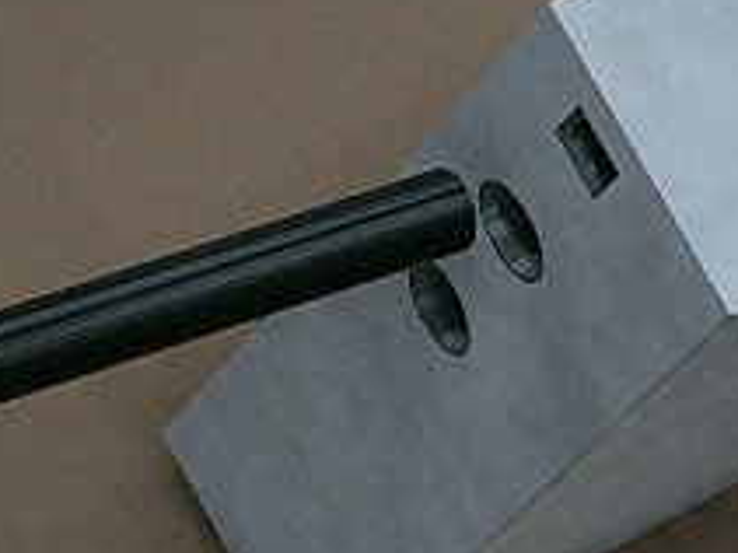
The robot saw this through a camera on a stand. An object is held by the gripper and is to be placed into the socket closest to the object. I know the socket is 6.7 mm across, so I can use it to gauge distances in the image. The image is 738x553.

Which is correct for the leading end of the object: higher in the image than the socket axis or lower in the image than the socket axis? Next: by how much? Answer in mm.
3 mm higher

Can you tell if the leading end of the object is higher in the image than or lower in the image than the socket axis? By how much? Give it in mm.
3 mm higher

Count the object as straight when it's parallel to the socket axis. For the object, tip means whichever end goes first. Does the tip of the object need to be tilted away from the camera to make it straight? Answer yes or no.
no

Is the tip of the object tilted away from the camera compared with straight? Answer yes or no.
yes

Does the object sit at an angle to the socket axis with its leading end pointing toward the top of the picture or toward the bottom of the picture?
down

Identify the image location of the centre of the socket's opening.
[511, 231]

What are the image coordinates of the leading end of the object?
[449, 210]

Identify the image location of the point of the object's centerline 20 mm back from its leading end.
[207, 288]

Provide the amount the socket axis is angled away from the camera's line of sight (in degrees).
66

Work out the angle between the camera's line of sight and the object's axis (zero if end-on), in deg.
55

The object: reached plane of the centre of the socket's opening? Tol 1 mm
no

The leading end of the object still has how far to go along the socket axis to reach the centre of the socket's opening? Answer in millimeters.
3 mm
